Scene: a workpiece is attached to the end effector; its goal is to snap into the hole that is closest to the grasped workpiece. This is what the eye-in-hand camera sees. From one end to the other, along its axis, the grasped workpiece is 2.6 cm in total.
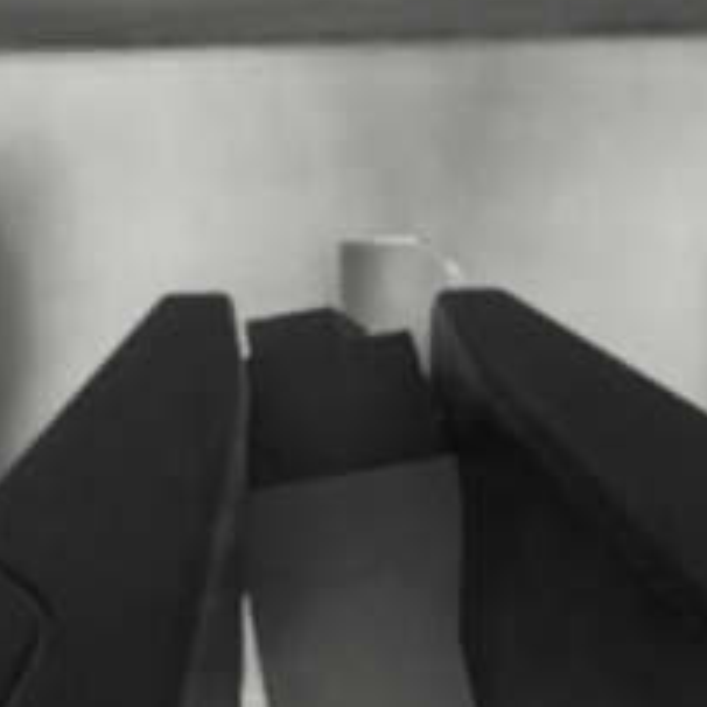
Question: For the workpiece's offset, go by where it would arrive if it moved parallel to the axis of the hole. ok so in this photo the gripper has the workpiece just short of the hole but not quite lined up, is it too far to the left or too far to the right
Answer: too far to the left

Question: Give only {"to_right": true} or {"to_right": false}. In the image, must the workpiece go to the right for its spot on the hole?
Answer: {"to_right": true}

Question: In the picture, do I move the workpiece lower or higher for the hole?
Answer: Move it higher in the picture.

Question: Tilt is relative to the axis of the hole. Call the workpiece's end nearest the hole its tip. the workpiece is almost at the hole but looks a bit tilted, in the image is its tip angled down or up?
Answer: its tip is angled up.

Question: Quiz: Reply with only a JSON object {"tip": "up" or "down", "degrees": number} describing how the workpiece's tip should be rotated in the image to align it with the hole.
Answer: {"tip": "down", "degrees": 14}

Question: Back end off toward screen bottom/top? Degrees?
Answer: Toward screen bottom, 14°
